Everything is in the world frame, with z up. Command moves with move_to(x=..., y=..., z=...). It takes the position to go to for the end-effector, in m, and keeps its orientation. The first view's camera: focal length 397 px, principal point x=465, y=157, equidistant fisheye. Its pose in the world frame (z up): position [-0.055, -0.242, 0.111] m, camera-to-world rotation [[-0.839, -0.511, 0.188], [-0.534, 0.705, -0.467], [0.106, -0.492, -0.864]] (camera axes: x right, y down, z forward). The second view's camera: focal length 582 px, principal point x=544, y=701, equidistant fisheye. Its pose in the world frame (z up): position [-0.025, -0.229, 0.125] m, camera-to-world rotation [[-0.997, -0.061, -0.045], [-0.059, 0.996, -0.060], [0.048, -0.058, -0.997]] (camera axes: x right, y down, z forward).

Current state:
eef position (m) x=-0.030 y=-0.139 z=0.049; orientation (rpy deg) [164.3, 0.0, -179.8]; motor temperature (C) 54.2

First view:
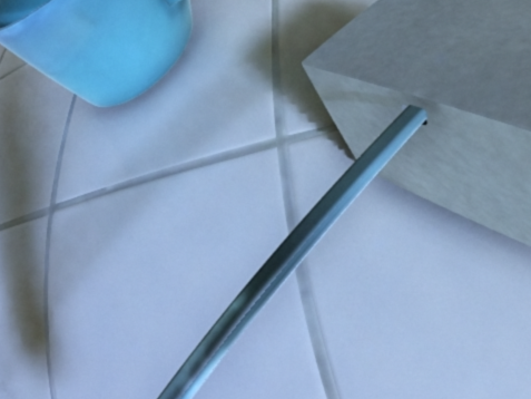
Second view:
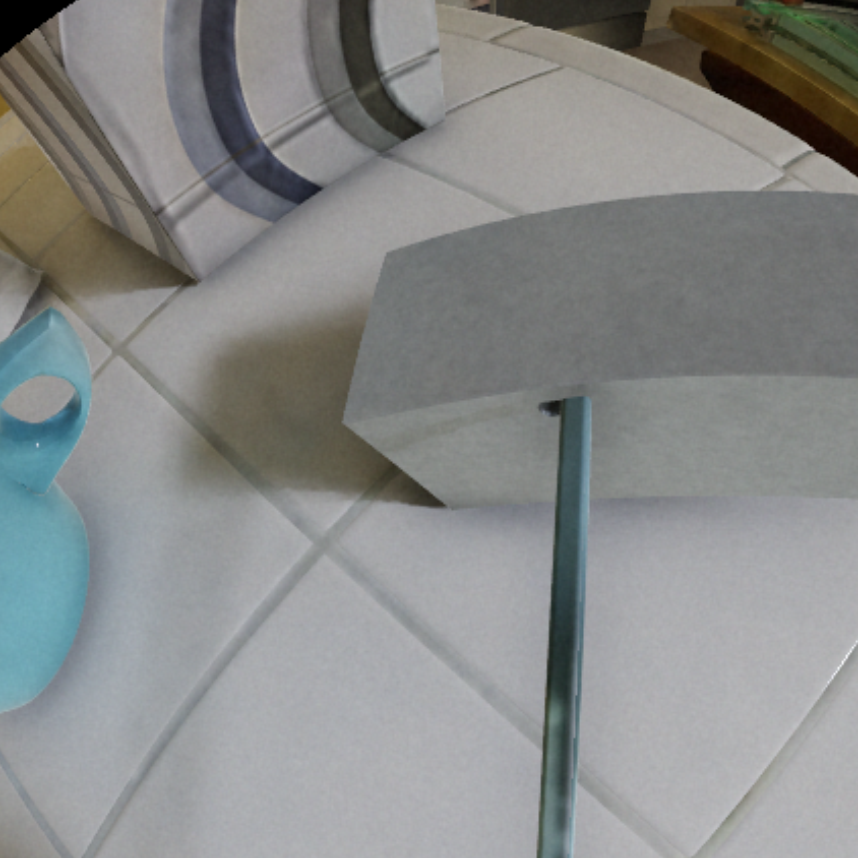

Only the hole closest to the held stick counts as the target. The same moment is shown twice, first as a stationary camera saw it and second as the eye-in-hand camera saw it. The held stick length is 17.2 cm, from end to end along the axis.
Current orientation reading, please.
[164.3, 0.0, -179.8]

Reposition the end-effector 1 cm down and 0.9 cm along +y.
move_to(x=-0.030, y=-0.130, z=0.039)
